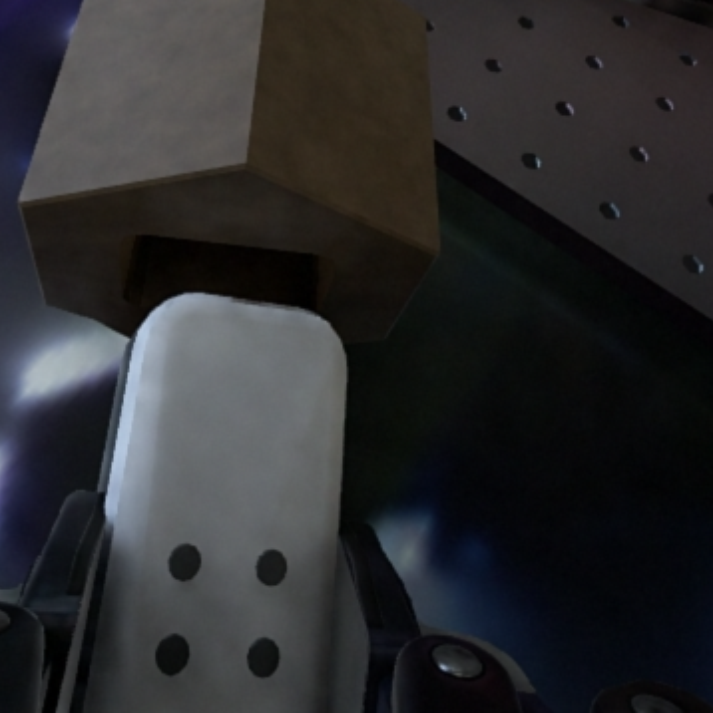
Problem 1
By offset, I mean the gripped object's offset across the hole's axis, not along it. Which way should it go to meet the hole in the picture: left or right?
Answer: Left
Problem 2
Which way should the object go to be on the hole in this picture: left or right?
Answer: left
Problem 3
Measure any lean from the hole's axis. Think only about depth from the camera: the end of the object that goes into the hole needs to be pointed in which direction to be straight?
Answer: Away from the camera
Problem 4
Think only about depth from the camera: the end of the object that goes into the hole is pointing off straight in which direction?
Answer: Toward the camera
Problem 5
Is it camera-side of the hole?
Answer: Yes.
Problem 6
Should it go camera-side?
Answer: No.
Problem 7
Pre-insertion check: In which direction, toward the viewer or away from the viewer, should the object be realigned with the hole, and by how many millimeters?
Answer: Away from the viewer, 6 mm
